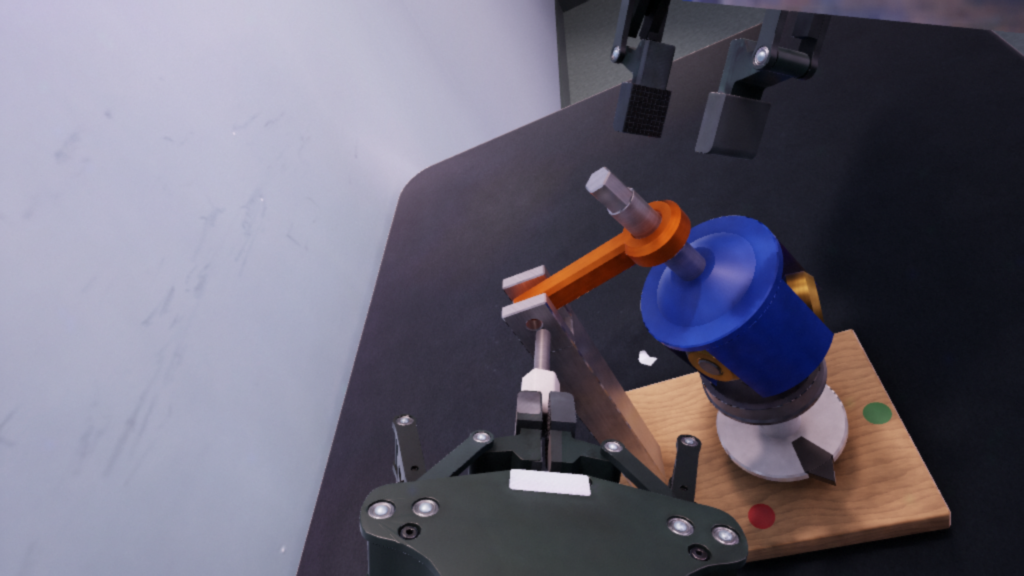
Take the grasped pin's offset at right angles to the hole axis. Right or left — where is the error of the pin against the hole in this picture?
Right
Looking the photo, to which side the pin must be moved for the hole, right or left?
Left
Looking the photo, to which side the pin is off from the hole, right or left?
Right
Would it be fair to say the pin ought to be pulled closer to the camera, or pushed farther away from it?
pulled
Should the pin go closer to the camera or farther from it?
Closer
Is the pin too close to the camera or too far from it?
Too far
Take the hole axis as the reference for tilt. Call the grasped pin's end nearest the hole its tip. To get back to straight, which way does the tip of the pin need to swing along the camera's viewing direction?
Toward the camera
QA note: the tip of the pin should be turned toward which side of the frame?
Left
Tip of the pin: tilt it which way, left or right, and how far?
3° to the left
